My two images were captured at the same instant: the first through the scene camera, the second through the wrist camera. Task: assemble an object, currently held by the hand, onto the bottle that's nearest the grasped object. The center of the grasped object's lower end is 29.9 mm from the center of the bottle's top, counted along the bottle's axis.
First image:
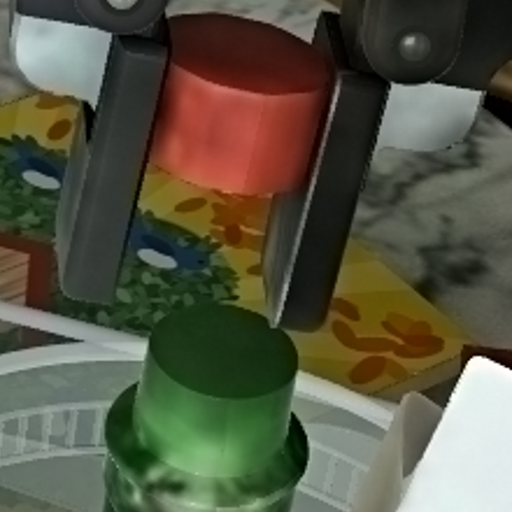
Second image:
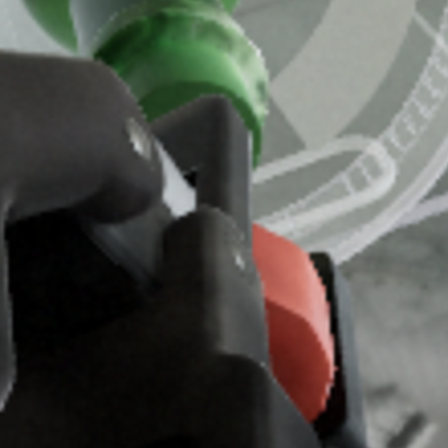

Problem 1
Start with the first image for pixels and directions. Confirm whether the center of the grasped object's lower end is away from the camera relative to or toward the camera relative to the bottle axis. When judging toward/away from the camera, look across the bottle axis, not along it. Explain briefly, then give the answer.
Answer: The first image: leading end at [219, 152], bottle at [223, 349]
The second image: leading end at [225, 304], bottle at [189, 148]
Let g be the gap along the axis, d the offset away from the first image's camera, and s the offset to the right in the first image
s ≈ -5.1 mm
In the first image it looks 24.8 mm out along the axis: 0.78 g + 0.62 d + 0.01 s = 24.8
In the second image it looks -1.9 mm across the axis (right is positive): -1.0 d - 0.09 s = -1.9
Solving: g = 30.0 mm, d = 2.4 mm
=> Away

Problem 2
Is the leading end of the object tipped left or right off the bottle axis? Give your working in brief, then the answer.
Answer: Leading end at [219, 152]
10 mm back along its center line: [236, 82]
If it were straight, that would be at [230, 87]
The difference has a component of 5.1 px right
At about 7.92 px/mm, that's 5.1 / 7.92 = 0.6 mm
Its rear end leans asin(0.6 / 10) = 3° that way, so its leading end points left
=> Left

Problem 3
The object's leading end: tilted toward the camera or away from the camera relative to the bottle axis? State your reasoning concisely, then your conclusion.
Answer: If it were straight, the object would be seen about 55° from end-on
It's seen about 64° from end-on
Its rear end leans 64 - 55 = 9° away from the camera, so its leading end points toward the camera
=> Toward
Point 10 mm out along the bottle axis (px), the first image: [234, 291]
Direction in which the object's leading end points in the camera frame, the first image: [-0.20, 0.87, 0.46]
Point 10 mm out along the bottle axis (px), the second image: [201, 183]
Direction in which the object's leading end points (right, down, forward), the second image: [-0.01, -0.35, 0.94]
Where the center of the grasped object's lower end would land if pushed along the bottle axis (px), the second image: [187, 185]
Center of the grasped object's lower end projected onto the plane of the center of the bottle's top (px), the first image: [187, 332]

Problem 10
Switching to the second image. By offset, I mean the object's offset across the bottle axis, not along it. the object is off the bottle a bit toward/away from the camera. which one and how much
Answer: away, 5.3 mm

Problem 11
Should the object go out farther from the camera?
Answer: No
